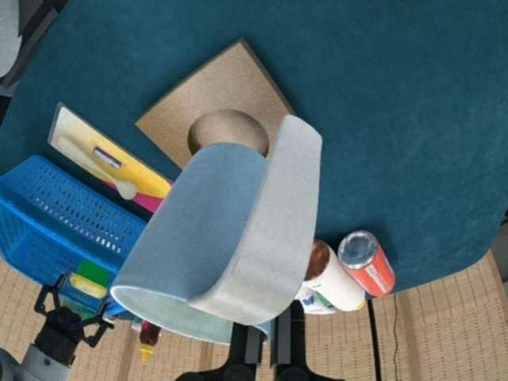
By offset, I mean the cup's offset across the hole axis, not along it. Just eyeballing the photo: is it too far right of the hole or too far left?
It's too far right.

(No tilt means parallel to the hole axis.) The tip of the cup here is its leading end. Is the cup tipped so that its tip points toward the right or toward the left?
Its tip points toward the right.

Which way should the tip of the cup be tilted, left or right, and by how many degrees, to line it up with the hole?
Left, 5.9 degrees

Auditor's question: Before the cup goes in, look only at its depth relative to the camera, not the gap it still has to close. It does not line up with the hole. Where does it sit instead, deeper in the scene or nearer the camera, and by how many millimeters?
Nearer the camera, 6.6 mm
